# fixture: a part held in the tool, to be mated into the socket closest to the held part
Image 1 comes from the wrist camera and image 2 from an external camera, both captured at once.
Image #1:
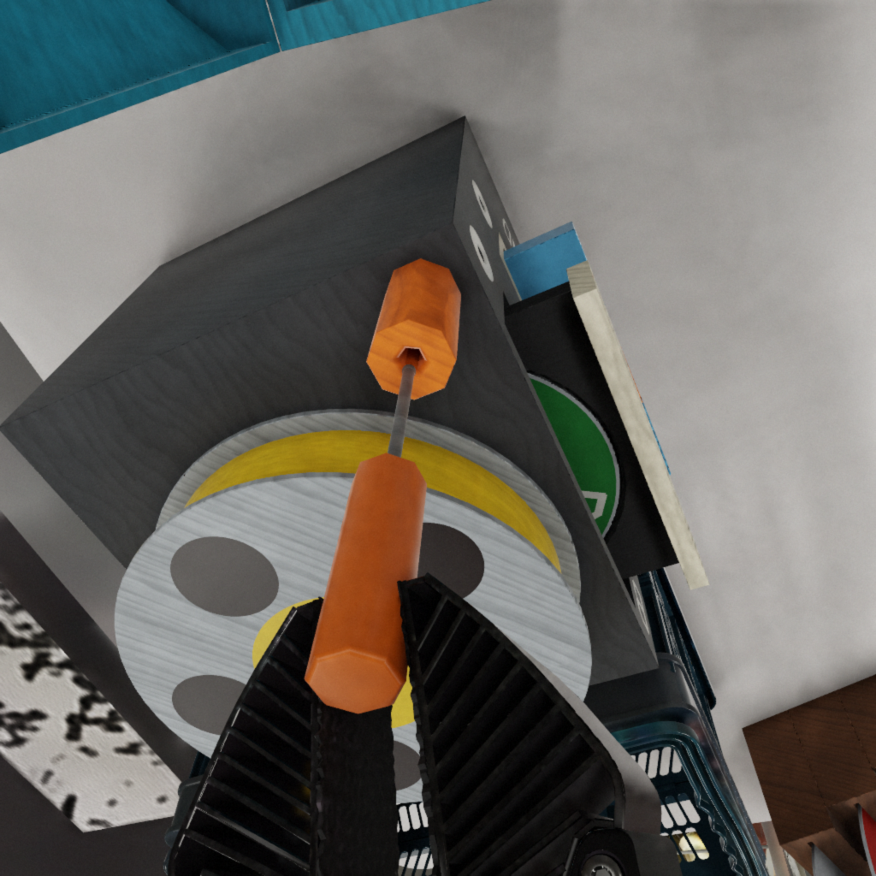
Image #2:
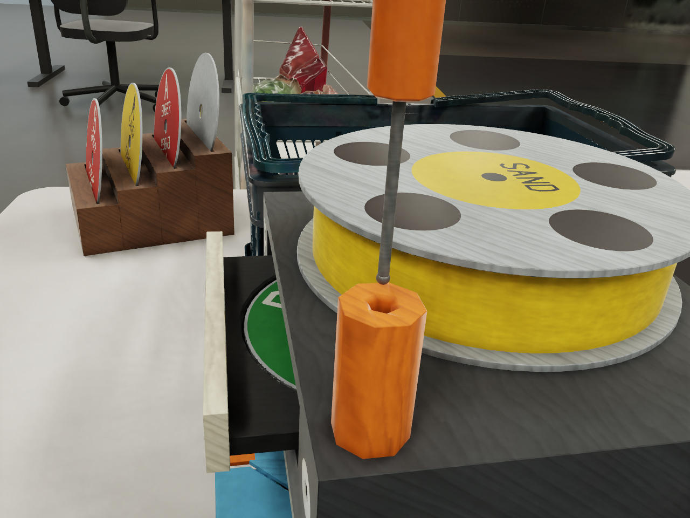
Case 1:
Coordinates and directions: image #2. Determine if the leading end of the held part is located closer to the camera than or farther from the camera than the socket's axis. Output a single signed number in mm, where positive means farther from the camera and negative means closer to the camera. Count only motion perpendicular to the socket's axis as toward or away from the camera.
-1.5
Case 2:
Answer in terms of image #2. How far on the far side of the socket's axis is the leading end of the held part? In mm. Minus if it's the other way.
-1.5
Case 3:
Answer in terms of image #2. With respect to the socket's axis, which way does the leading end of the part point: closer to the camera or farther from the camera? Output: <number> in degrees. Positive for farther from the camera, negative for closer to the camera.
0
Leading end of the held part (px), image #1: [409, 367]
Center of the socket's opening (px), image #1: [411, 361]
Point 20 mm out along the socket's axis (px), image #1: [404, 399]
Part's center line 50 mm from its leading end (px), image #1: [388, 487]
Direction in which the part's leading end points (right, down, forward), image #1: [0.05, -0.55, 0.83]
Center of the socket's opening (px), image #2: [382, 303]
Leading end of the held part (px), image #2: [382, 283]
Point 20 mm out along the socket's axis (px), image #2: [388, 234]
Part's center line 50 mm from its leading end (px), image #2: [400, 86]
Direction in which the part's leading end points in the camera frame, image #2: [-0.05, 0.89, 0.46]
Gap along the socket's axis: 6.6 mm
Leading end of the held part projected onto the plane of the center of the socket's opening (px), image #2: [380, 305]
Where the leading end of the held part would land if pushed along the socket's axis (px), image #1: [411, 355]
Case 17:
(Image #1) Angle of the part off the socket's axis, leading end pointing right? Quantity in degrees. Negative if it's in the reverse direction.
0
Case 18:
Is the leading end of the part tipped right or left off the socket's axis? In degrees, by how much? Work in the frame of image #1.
0 deg
